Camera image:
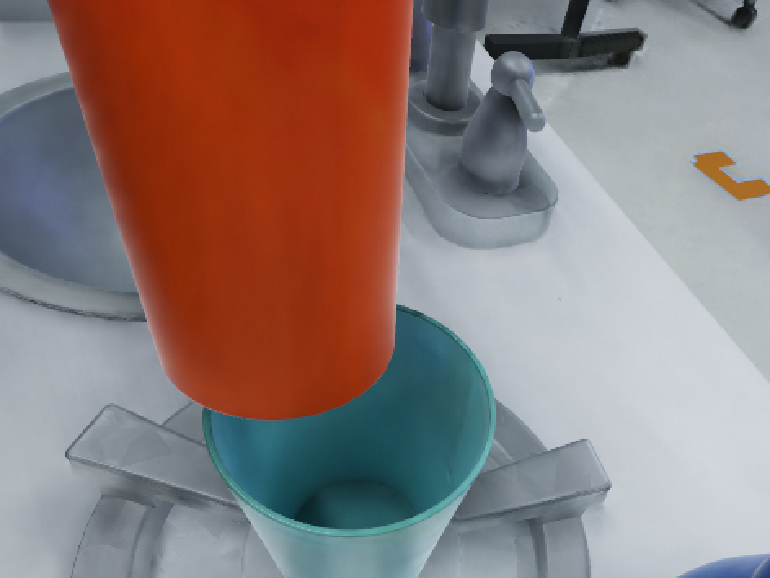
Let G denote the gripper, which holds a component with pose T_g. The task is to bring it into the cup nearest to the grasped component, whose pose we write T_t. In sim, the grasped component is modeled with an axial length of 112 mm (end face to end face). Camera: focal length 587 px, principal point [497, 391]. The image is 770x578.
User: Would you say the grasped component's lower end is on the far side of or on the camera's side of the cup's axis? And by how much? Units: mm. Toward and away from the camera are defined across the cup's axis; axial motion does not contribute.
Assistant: 6.2 mm to the far side

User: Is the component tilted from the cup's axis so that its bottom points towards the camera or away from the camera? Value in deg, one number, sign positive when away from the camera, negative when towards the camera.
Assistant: -8

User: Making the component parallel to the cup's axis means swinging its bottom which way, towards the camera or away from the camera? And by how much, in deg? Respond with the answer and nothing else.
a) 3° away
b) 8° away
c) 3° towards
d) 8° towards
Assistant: b

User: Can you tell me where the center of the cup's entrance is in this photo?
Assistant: [358, 400]

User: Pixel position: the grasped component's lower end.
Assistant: [283, 341]

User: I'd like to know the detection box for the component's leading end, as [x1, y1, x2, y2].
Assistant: [159, 276, 393, 424]

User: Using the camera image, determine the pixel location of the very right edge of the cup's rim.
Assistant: [488, 393]

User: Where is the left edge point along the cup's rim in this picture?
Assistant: [209, 409]

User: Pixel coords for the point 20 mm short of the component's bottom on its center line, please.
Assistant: [270, 231]

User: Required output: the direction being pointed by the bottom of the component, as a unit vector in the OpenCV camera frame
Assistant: [-0.17, 0.69, 0.71]

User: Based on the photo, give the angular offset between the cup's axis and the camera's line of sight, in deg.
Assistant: 35

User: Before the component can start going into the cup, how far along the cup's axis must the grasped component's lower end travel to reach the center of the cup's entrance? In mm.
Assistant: 9.0 mm

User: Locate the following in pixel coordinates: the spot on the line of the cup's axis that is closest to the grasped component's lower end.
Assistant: [359, 368]

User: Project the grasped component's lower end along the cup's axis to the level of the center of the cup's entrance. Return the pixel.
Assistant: [287, 375]

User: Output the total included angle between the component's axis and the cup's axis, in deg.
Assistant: 8

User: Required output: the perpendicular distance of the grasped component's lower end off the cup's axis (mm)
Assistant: 12.9
